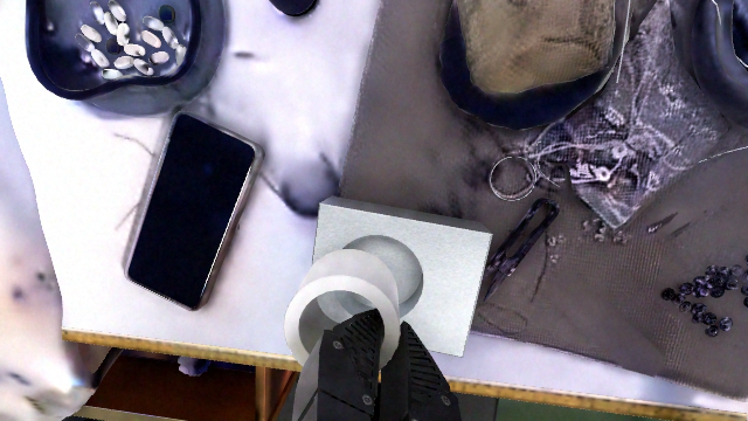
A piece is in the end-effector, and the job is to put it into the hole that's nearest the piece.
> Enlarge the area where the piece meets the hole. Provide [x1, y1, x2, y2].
[210, 150, 450, 390]
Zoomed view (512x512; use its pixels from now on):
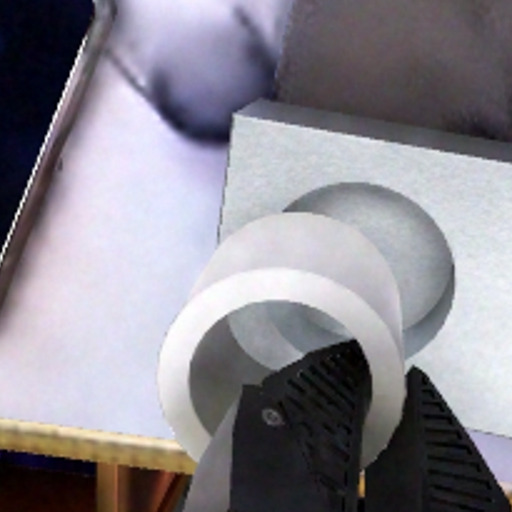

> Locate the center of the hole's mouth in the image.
(355, 278)

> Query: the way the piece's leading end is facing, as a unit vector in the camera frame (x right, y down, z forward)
[0.04, -0.20, 0.98]

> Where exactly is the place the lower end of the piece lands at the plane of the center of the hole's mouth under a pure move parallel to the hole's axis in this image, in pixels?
(308, 284)

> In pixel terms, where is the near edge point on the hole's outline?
(385, 187)

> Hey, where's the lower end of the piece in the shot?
(299, 307)

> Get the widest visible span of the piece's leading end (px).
202 px

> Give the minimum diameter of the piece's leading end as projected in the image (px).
186 px

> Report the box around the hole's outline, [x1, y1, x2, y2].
[257, 182, 455, 370]

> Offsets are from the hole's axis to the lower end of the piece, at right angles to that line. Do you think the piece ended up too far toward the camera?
No

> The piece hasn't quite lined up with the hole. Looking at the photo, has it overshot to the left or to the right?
It has overshot to the left.

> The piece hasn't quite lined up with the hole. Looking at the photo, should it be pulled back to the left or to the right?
It should be pulled back to the right.

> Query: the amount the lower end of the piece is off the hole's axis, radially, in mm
16.4 mm
